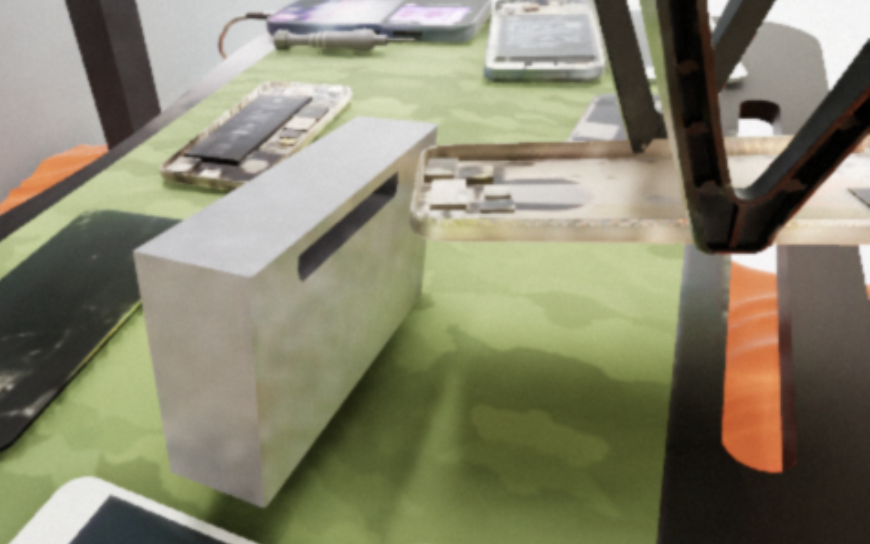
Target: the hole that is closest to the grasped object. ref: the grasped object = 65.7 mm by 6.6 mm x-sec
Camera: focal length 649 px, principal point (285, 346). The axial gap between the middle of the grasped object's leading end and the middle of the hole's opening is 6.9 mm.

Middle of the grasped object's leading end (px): (413, 187)
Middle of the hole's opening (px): (354, 220)
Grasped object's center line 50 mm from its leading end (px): (599, 185)
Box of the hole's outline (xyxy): [297, 169, 398, 286]
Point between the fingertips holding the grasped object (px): (685, 196)
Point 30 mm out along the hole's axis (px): (466, 239)
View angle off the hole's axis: 69.5 degrees
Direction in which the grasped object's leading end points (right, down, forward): [-0.97, -0.05, 0.24]
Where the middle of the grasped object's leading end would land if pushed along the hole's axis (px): (391, 184)

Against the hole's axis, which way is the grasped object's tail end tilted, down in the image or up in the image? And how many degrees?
Up, 8.9 degrees

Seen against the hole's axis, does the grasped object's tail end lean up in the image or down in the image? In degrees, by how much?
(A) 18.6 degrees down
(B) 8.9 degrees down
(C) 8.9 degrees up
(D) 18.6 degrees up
C

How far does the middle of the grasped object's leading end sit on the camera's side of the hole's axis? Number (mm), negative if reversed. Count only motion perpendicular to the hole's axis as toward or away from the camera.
-25

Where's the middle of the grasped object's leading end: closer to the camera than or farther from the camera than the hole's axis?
Farther

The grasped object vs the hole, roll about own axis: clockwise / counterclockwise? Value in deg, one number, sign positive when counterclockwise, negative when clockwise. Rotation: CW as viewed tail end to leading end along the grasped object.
0.7

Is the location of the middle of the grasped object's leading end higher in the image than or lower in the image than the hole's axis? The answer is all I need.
Higher

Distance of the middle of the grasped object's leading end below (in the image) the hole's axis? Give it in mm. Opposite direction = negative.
-11

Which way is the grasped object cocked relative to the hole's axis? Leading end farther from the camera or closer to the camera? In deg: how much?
Closer, 12.6 degrees

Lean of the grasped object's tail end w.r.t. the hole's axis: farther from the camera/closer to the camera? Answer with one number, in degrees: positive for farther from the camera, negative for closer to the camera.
12.6
